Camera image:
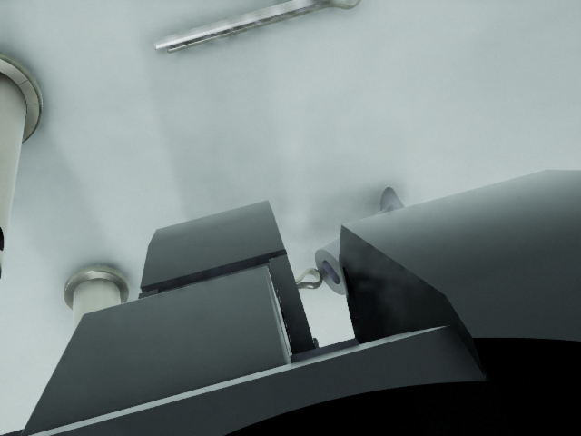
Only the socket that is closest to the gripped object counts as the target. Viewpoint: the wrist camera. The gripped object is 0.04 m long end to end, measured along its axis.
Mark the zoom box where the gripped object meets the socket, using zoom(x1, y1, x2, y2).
zoom(270, 250, 370, 350)
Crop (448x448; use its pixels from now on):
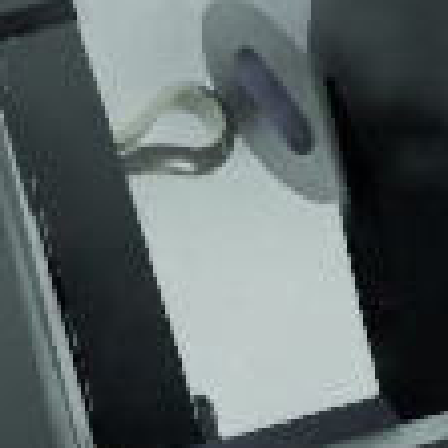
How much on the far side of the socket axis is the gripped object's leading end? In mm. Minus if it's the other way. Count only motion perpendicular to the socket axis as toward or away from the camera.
+6.6
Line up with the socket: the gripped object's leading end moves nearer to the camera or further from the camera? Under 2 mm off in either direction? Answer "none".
nearer
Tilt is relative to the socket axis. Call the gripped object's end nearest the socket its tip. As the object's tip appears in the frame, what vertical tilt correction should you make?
Tip tilted up
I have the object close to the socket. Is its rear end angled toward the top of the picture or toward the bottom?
Top
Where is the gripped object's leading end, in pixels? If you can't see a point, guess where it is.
(230, 113)
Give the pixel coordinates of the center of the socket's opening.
(273, 100)
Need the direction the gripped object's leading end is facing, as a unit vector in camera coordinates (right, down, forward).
[0.87, -0.28, 0.39]
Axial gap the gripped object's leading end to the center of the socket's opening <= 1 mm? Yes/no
yes
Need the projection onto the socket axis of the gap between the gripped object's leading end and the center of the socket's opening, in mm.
0.1 mm
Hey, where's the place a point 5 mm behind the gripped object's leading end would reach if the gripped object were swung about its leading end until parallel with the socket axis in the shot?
(171, 150)
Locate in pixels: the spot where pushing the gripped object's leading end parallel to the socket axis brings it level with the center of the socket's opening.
(231, 112)
